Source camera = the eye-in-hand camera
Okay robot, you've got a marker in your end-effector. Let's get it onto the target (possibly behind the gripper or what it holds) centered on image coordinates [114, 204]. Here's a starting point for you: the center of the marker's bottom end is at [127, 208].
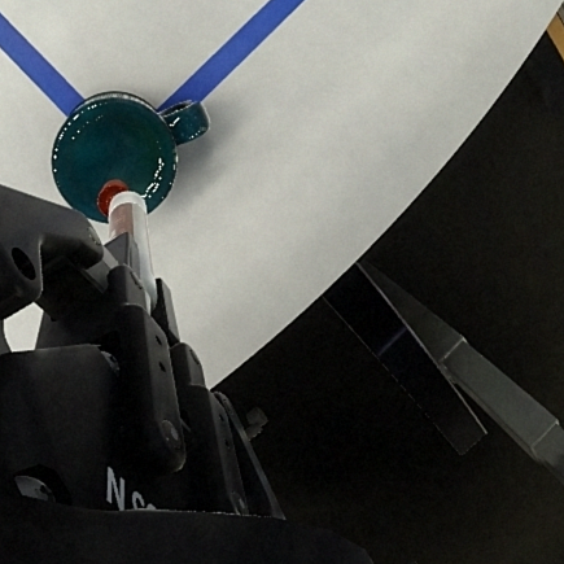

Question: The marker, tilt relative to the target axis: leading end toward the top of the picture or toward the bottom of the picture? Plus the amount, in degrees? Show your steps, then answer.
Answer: Leading end at [127, 208]
20 mm back along its center line: [128, 222]
If it were straight, that would be at [128, 219]
The difference has a component of 3.3 px toward the bottom of the picture
At about 2.14 px/mm, that's 3.3 / 2.14 = 1.5 mm
Its rear end leans asin(1.5 / 20) = 4° that way, so its leading end points toward the top of the picture
=> Up, 4°
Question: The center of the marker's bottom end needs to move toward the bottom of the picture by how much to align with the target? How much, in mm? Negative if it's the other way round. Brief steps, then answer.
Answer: Leading end at [127, 208], target at [114, 204]
Gap along the axis ≈ 12.0 mm
Pushed straight on, it lands at [127, 202]
Its miss has a component of 1.8 px toward the top of the picture
Scale that way ≈ 1.9 px/mm
Offset = 1.8 / 1.9 = 0.9 mm
=> 0.9
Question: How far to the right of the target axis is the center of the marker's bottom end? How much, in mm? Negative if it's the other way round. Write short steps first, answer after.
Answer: Leading end at [127, 208], target at [114, 204]
Gap along the axis ≈ 12.0 mm
Pushed straight on, it lands at [127, 202]
Its miss has a component of 12.4 px right
Scale that way ≈ 1.96 px/mm
Offset = 12.4 / 1.96 = 6.3 mm
=> 6.3
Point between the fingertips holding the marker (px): [124, 276]
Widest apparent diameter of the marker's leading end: 36 px
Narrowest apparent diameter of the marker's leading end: 34 px
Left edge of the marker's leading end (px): [109, 208]
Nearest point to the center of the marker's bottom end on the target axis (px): [114, 210]
